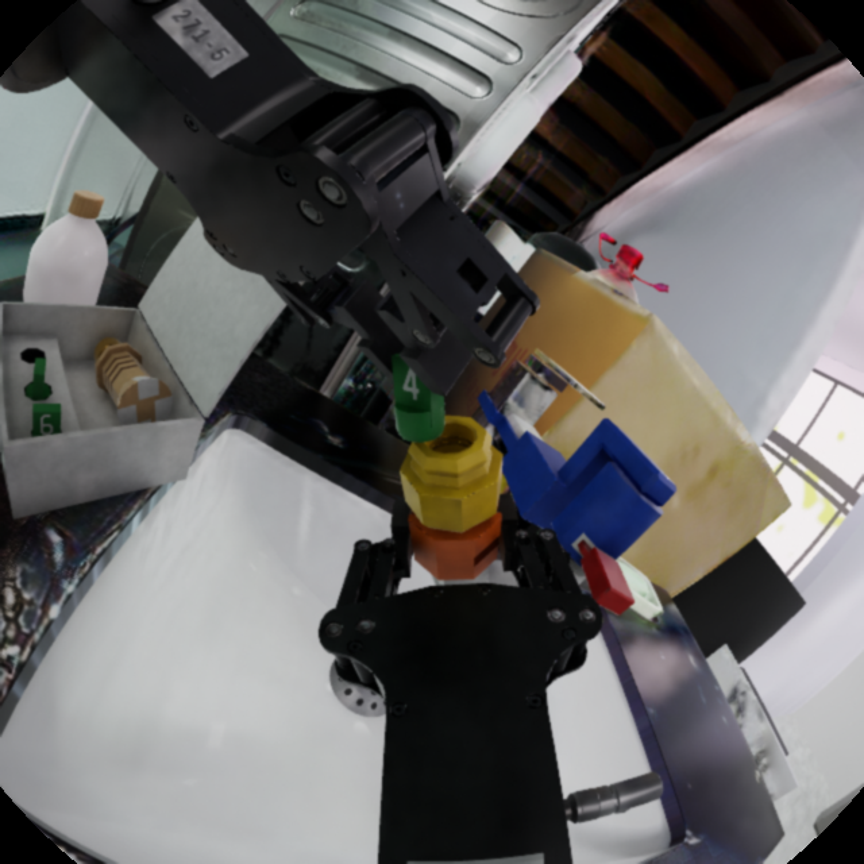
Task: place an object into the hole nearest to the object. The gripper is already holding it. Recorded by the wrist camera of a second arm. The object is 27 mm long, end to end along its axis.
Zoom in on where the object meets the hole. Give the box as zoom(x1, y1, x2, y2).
zoom(350, 340, 540, 530)
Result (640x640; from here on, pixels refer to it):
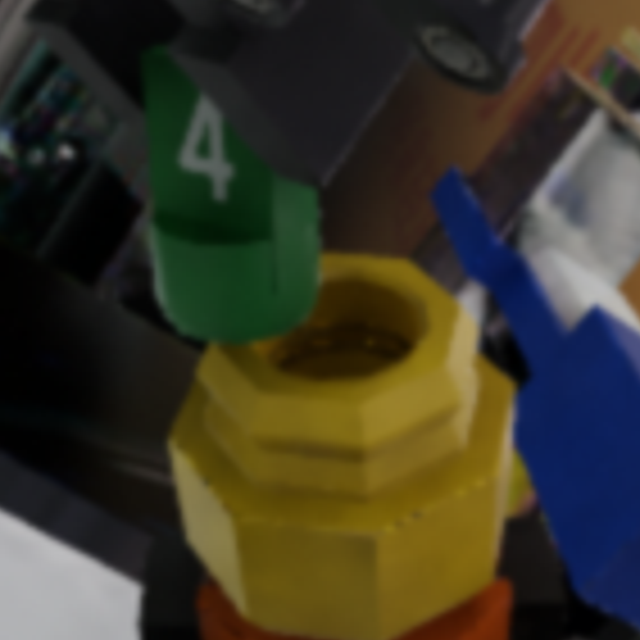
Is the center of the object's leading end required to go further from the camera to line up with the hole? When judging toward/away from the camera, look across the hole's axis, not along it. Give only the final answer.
yes
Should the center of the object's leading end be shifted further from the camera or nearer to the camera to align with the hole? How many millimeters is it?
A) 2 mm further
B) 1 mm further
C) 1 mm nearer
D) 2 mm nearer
A
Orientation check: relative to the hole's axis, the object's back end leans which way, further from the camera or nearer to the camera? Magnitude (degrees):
10.5° further
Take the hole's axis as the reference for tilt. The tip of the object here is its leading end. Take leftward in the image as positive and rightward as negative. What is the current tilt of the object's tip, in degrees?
2.7°
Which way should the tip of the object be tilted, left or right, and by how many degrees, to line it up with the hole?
Right, 2.7 degrees
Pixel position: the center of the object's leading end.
(240, 312)
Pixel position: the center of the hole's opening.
(337, 321)
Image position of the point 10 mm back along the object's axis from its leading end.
(234, 220)
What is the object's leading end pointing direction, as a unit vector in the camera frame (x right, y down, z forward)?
[0.04, 0.90, 0.44]
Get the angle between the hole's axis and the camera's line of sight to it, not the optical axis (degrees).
52.5
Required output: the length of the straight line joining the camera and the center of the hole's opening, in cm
13.5 cm
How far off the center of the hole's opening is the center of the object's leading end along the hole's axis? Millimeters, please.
4 mm
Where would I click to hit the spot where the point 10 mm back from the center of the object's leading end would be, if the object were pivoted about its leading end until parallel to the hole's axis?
(230, 229)
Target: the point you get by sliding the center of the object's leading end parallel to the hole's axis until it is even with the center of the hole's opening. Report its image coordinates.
(244, 341)
